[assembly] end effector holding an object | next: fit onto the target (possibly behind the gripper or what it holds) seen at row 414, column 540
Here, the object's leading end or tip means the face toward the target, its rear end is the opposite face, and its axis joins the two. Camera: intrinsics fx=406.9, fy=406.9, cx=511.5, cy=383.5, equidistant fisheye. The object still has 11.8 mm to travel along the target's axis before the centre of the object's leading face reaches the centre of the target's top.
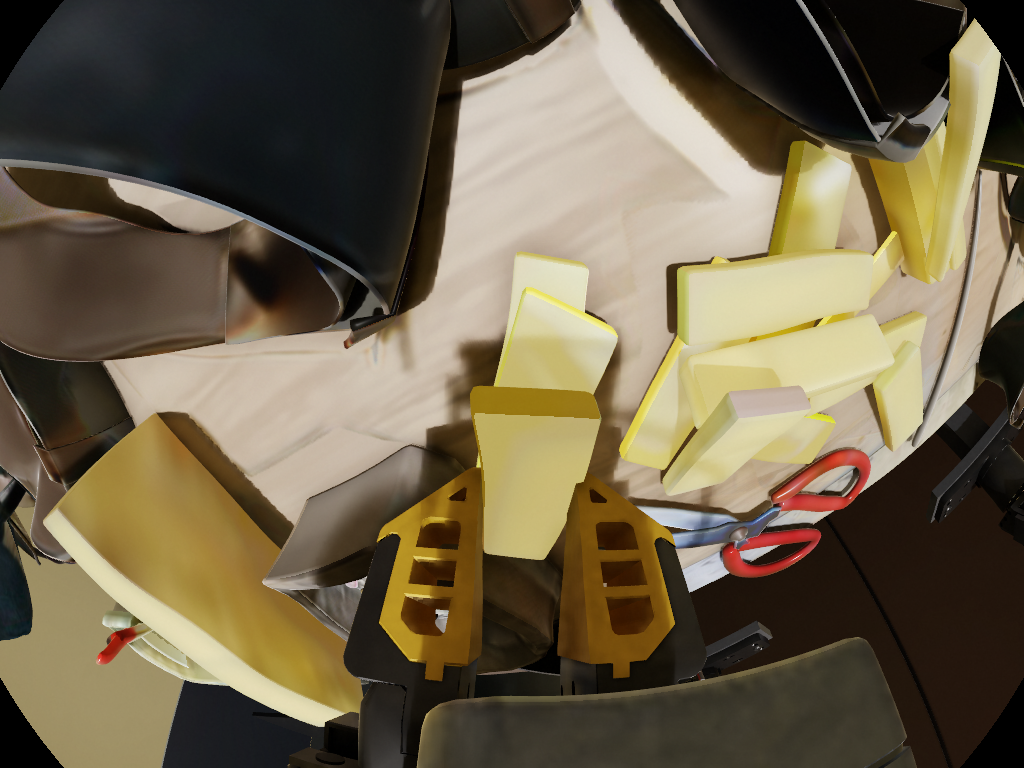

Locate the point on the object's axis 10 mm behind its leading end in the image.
(525, 511)

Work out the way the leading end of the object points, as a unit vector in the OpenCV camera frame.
[0.01, -0.72, 0.70]

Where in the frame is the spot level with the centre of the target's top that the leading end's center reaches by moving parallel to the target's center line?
(522, 461)

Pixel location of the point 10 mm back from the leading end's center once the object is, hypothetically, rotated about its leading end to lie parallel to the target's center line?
(527, 508)

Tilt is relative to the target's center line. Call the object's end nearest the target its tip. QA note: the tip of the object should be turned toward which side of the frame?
Left

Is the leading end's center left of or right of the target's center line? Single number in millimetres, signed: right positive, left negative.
-8.7

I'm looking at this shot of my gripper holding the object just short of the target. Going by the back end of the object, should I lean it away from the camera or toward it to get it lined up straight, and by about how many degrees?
Toward the camera, 13°

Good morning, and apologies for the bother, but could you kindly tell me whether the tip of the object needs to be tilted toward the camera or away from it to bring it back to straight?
Away

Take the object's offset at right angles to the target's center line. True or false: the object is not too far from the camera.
False

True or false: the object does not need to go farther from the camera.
True
